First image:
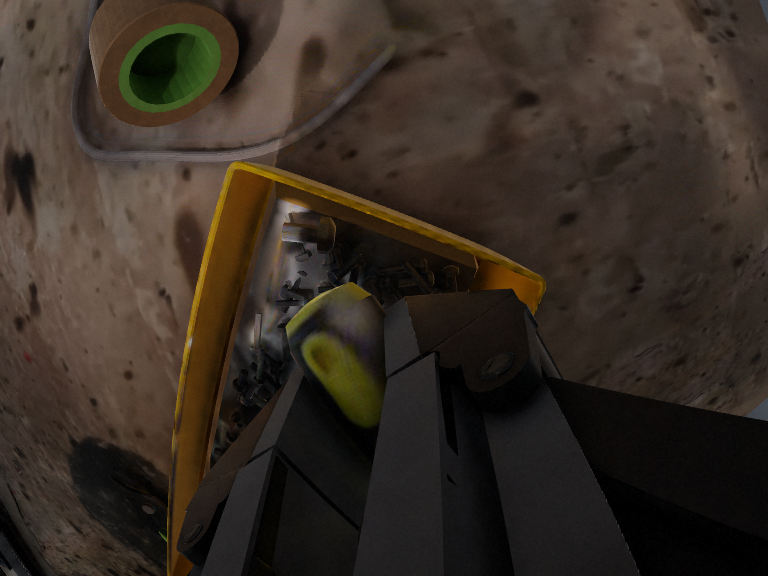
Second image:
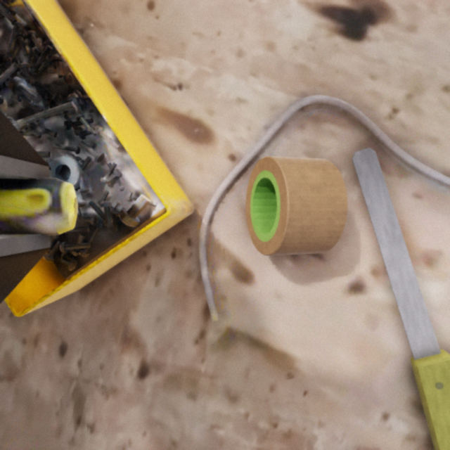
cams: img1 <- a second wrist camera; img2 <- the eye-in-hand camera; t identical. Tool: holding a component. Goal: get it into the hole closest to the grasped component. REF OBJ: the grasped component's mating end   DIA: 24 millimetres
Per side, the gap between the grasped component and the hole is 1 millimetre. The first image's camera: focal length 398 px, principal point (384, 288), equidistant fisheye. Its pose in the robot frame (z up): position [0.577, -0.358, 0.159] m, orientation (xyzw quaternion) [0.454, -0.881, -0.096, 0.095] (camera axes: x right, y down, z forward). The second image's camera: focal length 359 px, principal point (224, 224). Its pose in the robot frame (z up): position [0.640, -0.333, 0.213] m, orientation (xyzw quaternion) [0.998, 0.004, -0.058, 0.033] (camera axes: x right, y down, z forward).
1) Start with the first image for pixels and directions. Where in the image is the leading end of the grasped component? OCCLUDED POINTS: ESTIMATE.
(315, 300)
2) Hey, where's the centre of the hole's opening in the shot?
(170, 70)
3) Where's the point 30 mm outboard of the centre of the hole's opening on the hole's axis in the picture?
(200, 131)
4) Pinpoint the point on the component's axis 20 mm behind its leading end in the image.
(364, 370)
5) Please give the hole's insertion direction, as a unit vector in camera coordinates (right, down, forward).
[-0.55, -0.82, 0.18]
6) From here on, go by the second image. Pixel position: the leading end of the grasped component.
(76, 206)
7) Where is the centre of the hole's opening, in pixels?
(263, 206)
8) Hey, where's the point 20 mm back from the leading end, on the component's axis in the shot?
(24, 206)
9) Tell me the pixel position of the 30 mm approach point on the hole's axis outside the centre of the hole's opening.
(200, 206)
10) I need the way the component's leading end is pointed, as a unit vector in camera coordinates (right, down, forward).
[0.98, -0.01, 0.20]
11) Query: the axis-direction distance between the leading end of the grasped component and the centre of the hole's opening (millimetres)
80 mm
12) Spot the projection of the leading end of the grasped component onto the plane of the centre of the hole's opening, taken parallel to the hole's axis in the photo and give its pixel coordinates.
(252, 206)
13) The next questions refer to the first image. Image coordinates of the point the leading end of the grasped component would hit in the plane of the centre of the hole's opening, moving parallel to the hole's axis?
(196, 91)
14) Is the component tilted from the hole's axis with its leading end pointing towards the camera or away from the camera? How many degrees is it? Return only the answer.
towards, 6.7 degrees
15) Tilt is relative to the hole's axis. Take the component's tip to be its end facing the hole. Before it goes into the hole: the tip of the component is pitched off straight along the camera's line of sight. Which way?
Toward the lens
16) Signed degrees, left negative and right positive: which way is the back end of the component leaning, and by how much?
+2.1°
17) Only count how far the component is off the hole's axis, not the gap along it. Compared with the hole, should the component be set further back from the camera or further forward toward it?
Further forward
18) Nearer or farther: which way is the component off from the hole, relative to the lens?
Farther
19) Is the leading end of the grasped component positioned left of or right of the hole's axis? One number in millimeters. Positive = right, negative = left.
4
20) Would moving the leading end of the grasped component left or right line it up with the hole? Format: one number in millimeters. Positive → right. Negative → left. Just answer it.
-4
